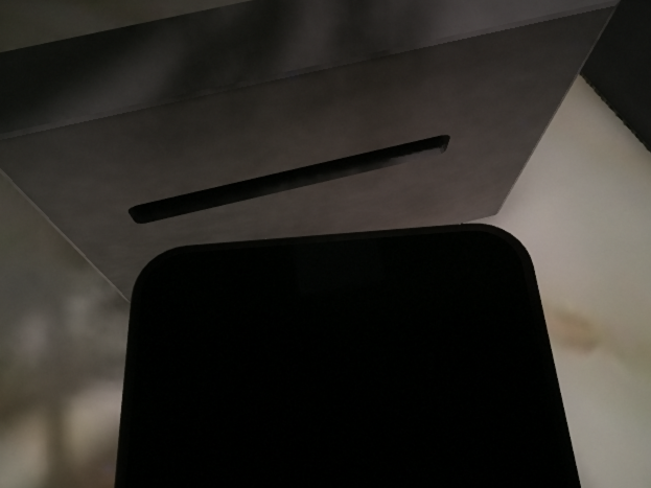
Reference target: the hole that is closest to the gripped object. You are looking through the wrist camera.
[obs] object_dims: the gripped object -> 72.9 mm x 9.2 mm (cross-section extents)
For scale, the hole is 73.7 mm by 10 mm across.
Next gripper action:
Tilt the gripped object's back end 11 degrees to the right and 10 degrees away from the viewer, pivoting on its leading end. Twist it 2 degrees clockwise, as seen from its back end. Shift the gripped object 4 mm to the left and 19 mm away from the viewer. Then slide it straight in.
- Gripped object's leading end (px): (328, 242)
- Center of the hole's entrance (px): (293, 179)
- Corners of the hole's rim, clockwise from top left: (125, 207), (451, 132), (445, 153), (137, 225)
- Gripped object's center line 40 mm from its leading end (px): (341, 456)
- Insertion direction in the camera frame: [-0.25, -0.91, 0.33]
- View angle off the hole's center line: 65 degrees
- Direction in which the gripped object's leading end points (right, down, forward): [-0.05, -0.88, 0.48]
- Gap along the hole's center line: 24 mm
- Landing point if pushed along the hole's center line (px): (299, 135)
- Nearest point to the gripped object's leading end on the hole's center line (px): (318, 275)
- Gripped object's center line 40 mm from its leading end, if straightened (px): (386, 453)
